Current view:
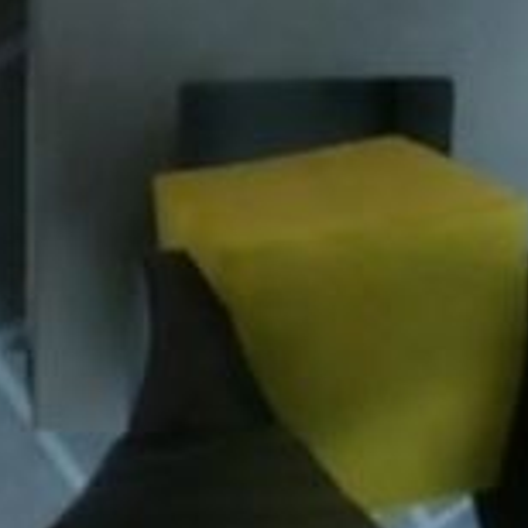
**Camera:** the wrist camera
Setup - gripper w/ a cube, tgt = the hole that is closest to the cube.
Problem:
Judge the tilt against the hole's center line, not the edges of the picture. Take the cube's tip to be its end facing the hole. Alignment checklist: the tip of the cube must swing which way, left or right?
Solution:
right

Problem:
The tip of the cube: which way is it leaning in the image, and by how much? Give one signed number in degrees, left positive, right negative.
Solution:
1.8°

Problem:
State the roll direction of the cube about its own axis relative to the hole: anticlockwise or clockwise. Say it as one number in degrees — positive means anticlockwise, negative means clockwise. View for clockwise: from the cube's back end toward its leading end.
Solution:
6.6

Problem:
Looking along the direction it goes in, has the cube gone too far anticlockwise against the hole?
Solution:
Yes

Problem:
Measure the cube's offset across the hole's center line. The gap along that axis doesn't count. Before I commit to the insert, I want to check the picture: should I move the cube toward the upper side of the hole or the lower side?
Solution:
Move it toward the upper side in the picture.

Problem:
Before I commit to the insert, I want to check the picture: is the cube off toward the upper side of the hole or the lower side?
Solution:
It's off toward the lower side in the picture.

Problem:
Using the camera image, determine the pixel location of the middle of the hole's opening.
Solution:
x=315, y=224

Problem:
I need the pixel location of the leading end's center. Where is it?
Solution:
x=285, y=280

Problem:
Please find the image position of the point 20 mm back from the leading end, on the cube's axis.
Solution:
x=335, y=331

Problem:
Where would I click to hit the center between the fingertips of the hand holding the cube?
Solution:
x=317, y=306

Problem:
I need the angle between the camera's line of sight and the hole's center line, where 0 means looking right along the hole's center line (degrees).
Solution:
21.6°

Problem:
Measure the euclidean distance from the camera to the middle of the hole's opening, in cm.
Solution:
14.4 cm

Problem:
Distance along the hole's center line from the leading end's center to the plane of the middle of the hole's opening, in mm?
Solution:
2.5 mm

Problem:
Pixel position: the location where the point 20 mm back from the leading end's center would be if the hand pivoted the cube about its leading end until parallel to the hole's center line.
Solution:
x=330, y=327

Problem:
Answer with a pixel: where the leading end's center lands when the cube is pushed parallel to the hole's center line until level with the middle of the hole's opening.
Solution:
x=280, y=275
